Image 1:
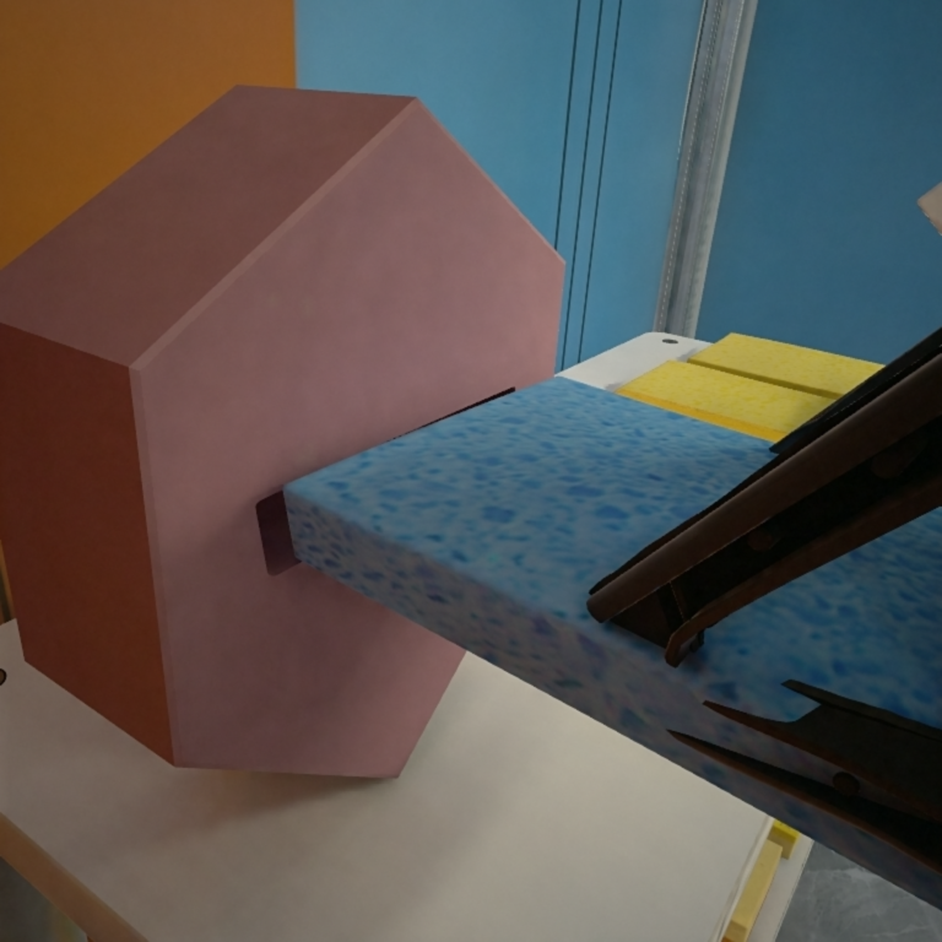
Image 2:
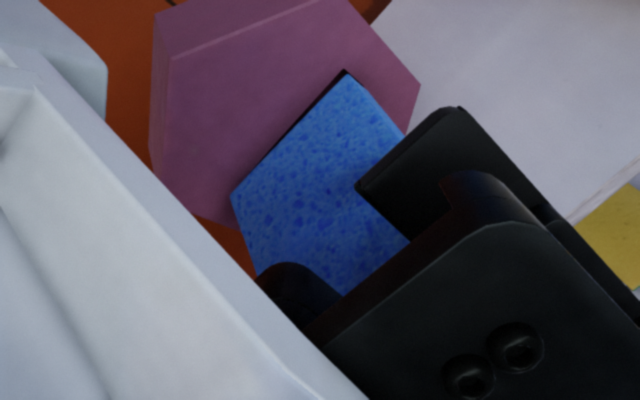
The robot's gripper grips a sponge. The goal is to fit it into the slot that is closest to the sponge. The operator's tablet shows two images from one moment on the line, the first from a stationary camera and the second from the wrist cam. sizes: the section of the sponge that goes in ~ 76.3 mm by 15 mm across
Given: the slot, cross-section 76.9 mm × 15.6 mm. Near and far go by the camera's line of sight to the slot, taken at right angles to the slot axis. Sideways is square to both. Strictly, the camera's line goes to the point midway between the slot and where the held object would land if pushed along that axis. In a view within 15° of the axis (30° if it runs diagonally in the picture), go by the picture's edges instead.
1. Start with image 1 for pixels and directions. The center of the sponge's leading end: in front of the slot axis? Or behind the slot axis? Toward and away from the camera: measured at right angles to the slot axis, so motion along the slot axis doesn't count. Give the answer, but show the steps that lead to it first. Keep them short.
Image 1: leading end at (438, 452), slot at (408, 468)
Image 2: leading end at (293, 143), slot at (295, 141)
Let g be the gap along the axis, d the offset away from image 1's camera, and s the offset downward in image 1
s ≈ -4.7 mm
In image 1 it looks 4.2 mm out along the axis: 0.83 g + 0.56 d + 0.01 s = 4.2
In image 2 it looks -1.4 mm across the axis (right is positive): 0.99 d - 0.16 s = -1.4
Solving: g = 6.6 mm, d = -2.2 mm
Answer: In front

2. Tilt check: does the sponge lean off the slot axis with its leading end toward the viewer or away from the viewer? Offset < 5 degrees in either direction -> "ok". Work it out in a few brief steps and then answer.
Leading end at (438, 452)
50 mm back along its center line: (683, 550)
If it were straight, that would be at (692, 536)
The difference has a component of 3.6 px toward the viewer
At about 1.68 px/mm, that's 3.6 / 1.68 = 2.1 mm
Its tail end leans asin(2.1 / 50) = 2° that way, so its leading end points away from the viewer
Answer: ok

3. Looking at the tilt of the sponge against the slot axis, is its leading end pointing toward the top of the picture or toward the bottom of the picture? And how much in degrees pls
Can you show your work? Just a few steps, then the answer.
Leading end at (438, 452)
50 mm back along its center line: (683, 550)
If it were straight, that would be at (692, 536)
The difference has a component of 15.5 px toward the bottom of the picture
At about 6.39 px/mm, that's 15.5 / 6.39 = 2.4 mm
Its tail end leans asin(2.4 / 50) = 3° that way, so its leading end points toward the top of the picture
Answer: Up, 3 degrees

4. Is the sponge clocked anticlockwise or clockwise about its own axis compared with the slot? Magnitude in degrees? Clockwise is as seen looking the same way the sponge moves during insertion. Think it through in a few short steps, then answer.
Across its leading end, its midline runs from (436, 487) to (440, 416)
Matched to the slot, that would run from (435, 487) to (440, 416)
So it's rolled about 1° anticlockwise
Answer: Anticlockwise, 1 degree
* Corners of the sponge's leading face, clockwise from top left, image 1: (282, 478), (552, 372), (545, 434), (285, 560)
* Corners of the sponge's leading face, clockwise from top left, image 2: (345, 71), (365, 89), (251, 203), (228, 193)
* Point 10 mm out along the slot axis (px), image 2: (303, 153)
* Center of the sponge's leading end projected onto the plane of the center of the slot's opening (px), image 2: (288, 135)
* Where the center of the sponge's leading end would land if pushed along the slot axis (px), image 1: (410, 443)

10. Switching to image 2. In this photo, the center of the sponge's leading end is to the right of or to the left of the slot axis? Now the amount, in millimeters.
Left, 1.4 mm

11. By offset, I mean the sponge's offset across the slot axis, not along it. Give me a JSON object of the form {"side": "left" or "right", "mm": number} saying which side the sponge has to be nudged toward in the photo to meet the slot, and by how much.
{"side": "right", "mm": 1.4}
